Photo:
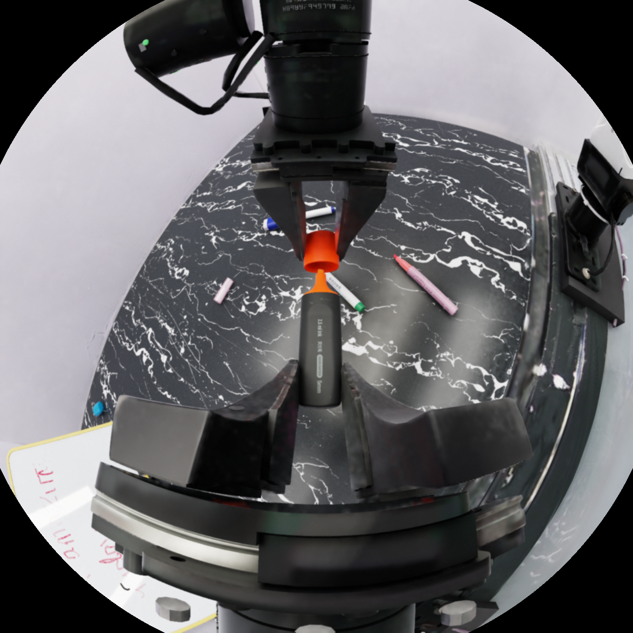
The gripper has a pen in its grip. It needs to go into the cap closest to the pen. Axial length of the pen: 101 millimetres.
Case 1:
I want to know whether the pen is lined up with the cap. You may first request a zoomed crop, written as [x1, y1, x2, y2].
[250, 220, 350, 320]
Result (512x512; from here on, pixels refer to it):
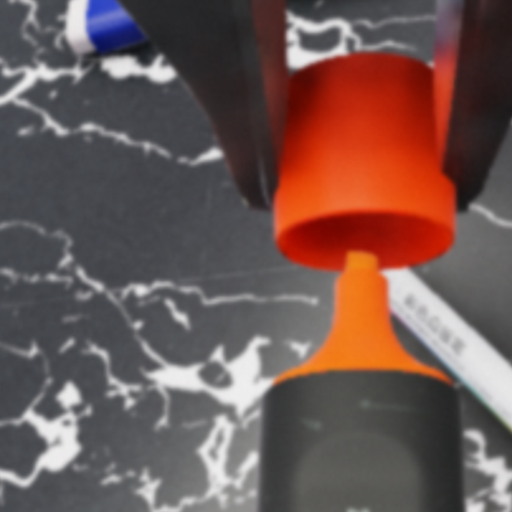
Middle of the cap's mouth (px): (365, 241)
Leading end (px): (362, 251)
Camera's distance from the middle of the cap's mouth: 18.5 cm
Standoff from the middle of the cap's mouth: 1.6 mm
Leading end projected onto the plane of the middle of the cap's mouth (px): (362, 242)
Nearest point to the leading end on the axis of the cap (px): (365, 250)
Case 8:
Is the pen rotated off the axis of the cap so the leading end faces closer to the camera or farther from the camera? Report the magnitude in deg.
Farther, 7.0 deg
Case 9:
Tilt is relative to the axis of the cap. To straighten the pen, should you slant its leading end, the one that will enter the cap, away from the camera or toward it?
toward
